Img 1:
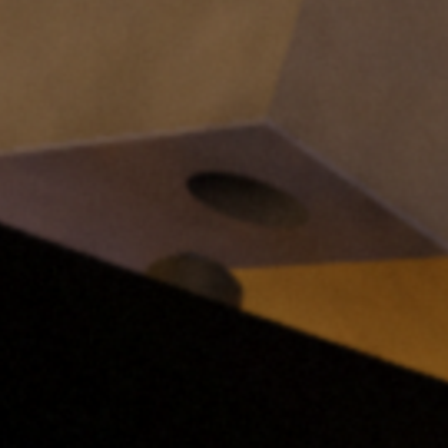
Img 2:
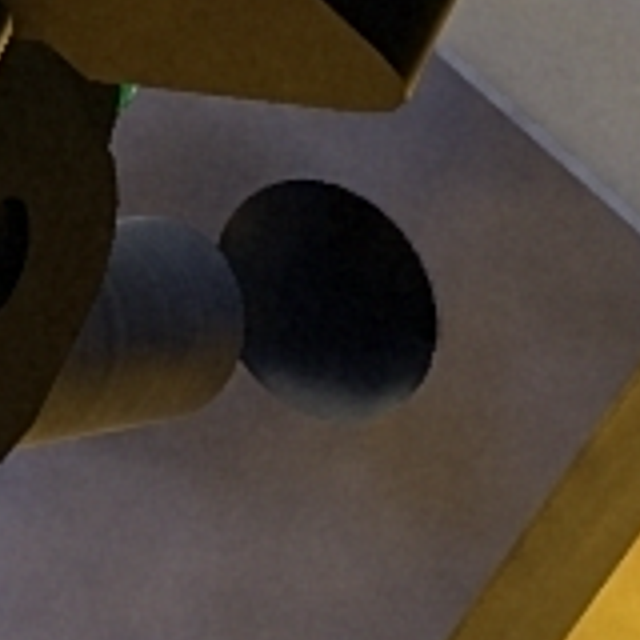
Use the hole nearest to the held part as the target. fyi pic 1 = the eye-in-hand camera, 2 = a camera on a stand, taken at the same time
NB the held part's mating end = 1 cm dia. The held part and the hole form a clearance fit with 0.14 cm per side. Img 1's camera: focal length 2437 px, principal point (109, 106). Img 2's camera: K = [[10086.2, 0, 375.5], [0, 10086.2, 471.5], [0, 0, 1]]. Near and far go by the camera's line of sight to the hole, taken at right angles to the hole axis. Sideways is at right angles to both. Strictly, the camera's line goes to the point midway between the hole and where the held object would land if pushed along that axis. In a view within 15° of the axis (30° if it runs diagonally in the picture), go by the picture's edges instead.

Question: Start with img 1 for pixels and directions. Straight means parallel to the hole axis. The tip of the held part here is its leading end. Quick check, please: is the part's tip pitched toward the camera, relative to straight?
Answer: No
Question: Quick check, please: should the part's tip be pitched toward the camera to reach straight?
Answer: Yes
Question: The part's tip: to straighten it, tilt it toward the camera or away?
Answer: Toward, by 15°.
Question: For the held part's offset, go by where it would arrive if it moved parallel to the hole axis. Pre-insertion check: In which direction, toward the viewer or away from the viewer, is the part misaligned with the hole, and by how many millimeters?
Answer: Toward the viewer, 2.6 mm
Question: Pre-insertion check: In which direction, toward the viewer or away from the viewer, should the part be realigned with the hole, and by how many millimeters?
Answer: Away from the viewer, 2.6 mm
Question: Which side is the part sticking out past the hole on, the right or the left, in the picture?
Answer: left
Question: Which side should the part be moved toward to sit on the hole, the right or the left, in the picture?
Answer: right
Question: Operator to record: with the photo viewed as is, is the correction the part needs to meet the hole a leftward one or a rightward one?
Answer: Rightward
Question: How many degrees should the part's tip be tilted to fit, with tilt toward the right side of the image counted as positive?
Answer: 3°
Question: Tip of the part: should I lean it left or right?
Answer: Right.
